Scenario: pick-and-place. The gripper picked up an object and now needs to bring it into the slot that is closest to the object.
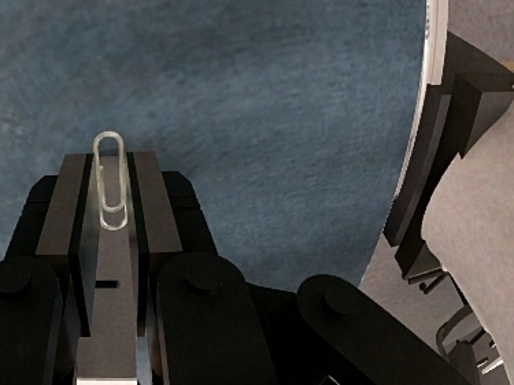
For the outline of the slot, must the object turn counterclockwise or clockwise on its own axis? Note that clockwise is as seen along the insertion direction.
clockwise

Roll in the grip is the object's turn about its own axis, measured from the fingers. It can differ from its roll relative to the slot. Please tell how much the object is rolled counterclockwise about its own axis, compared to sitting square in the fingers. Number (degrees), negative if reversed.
10

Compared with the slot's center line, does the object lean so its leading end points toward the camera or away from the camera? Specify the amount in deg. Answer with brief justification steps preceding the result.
If it were straight, the object would be seen about 44° from end-on
It's seen about 52° from end-on
Its rear end leans 52 - 44 = 8° away from the camera, so its leading end points toward the camera
Answer: toward, 8°

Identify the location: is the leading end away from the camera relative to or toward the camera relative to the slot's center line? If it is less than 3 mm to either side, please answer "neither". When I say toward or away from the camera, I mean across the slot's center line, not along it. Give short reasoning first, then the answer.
Leading end at (114, 229), slot at (102, 284)
Gap along the axis ≈ 28.9 mm
Pushed straight in, it lands at (117, 288)
Its miss has a component of 4.9 px toward the camera
Scale that way ≈ 2.43 px/mm
Offset = 4.9 / 2.43 = 2.0 mm
Answer: neither
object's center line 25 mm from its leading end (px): (110, 145)
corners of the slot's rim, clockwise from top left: (88, 280), (117, 280), (117, 287), (87, 288)
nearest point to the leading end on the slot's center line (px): (97, 225)
